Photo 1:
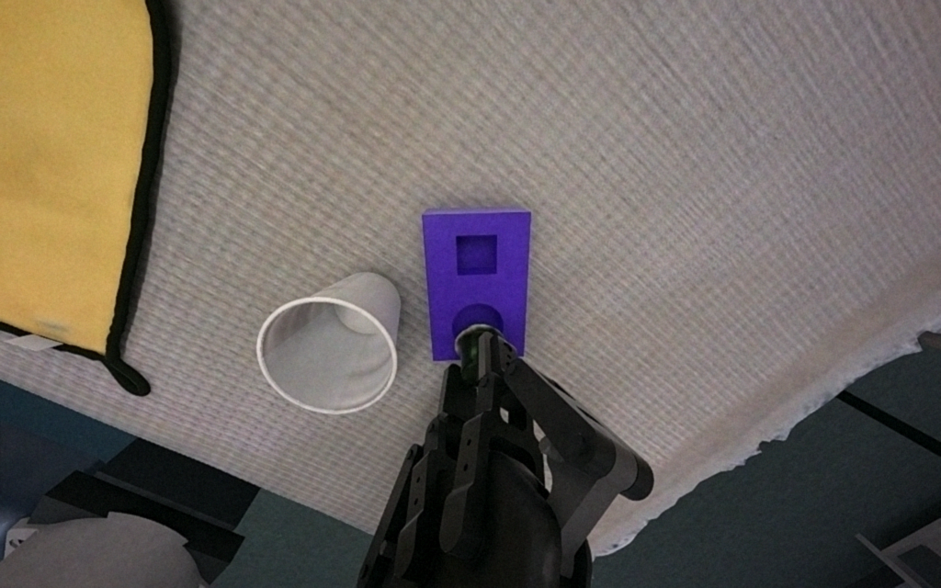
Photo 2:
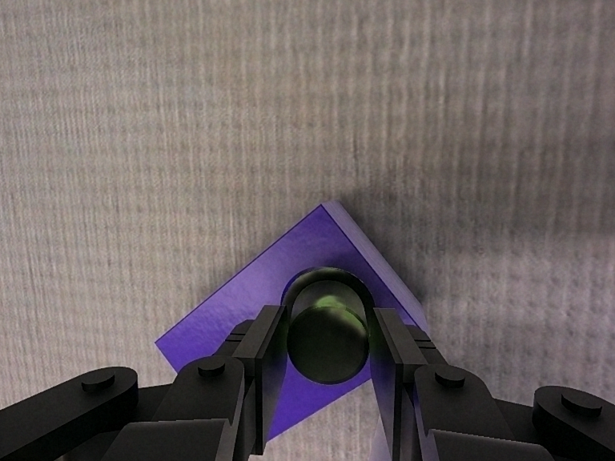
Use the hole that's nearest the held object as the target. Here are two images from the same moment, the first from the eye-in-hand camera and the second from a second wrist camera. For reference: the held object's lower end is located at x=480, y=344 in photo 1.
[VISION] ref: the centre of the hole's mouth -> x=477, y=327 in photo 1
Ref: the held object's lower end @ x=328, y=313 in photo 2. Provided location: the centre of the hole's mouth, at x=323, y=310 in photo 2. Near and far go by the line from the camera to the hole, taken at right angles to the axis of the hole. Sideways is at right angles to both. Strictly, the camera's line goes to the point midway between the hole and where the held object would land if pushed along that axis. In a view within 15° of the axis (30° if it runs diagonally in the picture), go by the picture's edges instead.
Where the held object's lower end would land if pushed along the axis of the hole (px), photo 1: x=478, y=334
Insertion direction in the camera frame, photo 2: [0.24, -0.13, 0.96]
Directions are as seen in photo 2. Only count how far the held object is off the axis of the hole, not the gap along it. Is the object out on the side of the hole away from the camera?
No
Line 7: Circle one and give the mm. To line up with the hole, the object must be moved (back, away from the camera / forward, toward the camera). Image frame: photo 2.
Back, away from the camera, 5.6 mm
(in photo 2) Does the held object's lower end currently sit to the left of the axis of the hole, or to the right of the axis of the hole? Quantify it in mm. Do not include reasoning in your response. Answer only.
Right, 2.1 mm
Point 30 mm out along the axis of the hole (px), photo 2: x=304, y=344
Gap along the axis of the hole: 13.1 mm
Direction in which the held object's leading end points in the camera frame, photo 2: [0.06, -0.07, 1.00]
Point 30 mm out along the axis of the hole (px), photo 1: x=481, y=350
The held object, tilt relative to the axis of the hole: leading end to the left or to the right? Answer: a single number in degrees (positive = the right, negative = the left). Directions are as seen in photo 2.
-8
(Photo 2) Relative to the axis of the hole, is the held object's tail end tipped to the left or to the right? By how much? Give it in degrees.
Right, 8 degrees
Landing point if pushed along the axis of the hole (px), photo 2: x=334, y=301
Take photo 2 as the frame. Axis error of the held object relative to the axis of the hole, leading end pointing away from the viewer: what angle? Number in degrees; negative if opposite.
8
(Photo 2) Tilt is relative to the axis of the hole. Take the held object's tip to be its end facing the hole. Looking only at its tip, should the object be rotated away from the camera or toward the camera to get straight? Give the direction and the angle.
Toward the camera, 8°
